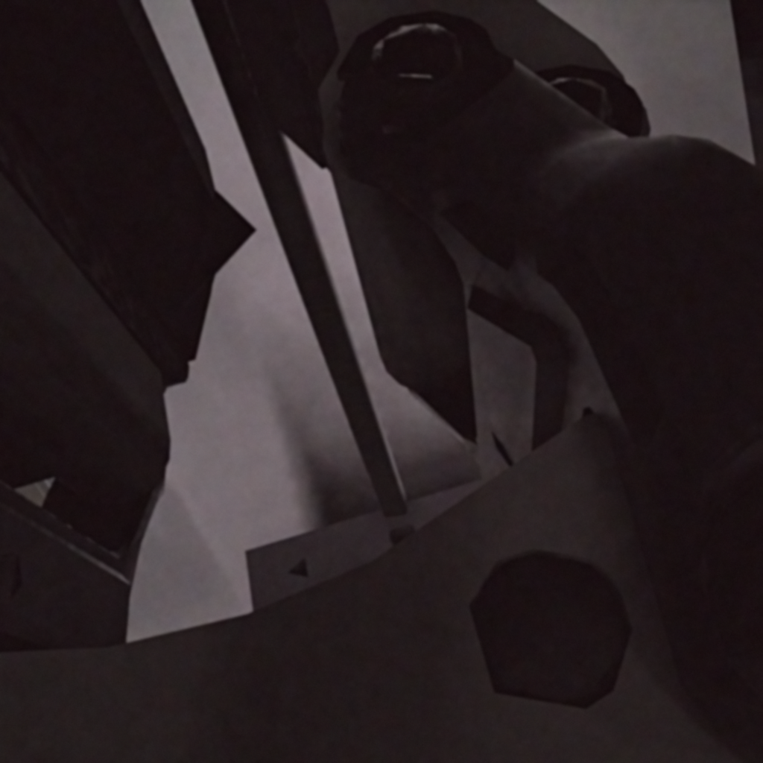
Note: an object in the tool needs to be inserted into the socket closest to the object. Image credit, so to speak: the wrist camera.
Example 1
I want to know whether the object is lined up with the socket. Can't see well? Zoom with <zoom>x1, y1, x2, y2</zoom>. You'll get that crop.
<zoom>330, 440, 460, 570</zoom>
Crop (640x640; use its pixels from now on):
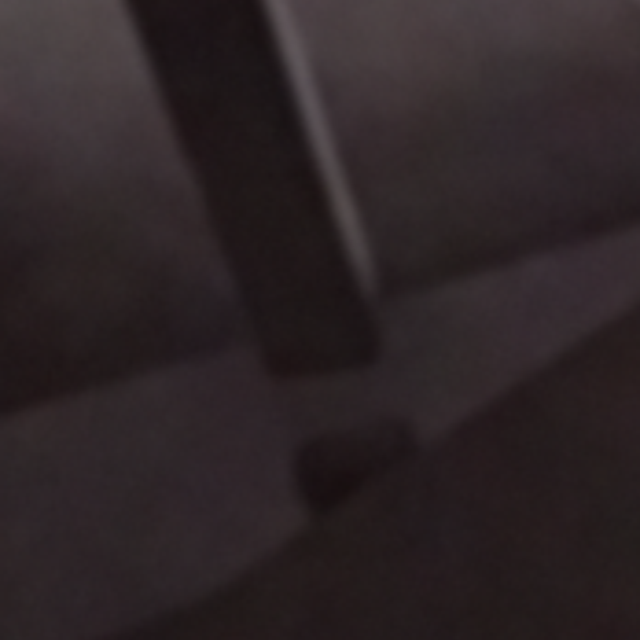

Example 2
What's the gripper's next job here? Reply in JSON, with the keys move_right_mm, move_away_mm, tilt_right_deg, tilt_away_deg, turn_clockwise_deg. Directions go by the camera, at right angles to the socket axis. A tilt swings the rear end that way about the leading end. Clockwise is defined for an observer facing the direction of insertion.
{"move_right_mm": -0.5, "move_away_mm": 0.1, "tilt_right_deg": 0, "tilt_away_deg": 1, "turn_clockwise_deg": -8}

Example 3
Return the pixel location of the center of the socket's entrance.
(362, 481)

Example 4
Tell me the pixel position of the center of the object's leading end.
(322, 336)

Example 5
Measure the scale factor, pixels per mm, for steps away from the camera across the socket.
19.1

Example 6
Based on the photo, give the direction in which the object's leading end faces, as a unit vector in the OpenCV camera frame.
[0.19, 0.61, 0.77]

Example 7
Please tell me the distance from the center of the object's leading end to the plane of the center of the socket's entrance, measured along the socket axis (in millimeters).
13.3 mm

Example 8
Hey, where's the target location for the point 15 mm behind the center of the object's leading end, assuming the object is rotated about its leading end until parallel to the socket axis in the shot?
(259, 154)

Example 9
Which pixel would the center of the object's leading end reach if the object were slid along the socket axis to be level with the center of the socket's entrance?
(372, 479)

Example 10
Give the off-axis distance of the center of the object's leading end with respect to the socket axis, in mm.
0.5 mm
